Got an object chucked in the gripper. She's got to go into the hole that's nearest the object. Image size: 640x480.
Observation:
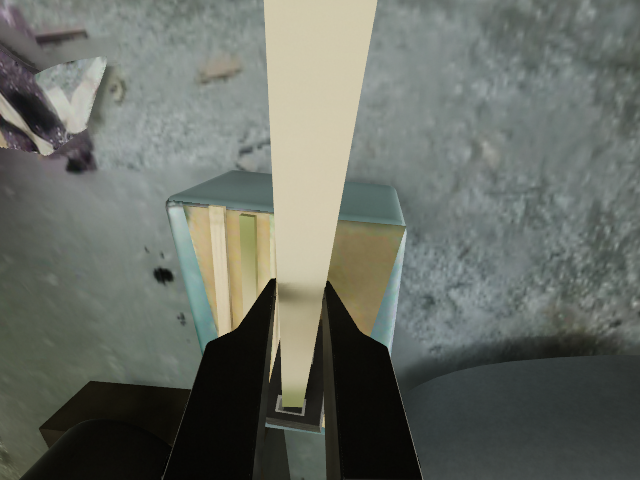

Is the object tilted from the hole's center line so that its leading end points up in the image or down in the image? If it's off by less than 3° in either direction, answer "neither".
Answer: neither
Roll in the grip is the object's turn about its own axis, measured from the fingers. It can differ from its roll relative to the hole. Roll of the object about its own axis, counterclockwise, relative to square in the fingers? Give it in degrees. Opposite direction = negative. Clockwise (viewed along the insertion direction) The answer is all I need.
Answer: 0
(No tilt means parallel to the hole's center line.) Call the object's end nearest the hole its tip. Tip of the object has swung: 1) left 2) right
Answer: 1
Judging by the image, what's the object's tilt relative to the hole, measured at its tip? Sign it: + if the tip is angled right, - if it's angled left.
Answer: -7°
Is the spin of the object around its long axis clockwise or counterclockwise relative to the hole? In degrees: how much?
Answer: counterclockwise, 9°
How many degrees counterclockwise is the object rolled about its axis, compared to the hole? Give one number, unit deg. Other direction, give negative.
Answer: 9
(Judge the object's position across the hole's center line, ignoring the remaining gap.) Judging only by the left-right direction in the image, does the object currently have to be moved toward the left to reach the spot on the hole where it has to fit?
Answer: Yes
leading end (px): [292, 402]
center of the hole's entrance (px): [290, 405]
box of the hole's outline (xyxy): [277, 396, 303, 414]
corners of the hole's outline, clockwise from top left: [280, 396], [303, 400], [301, 414], [277, 410]
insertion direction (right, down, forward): [0.04, 0.64, 0.77]
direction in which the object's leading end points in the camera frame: [-0.09, 0.63, 0.77]
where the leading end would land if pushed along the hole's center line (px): [293, 404]
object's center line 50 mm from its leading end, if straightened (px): [284, 382]
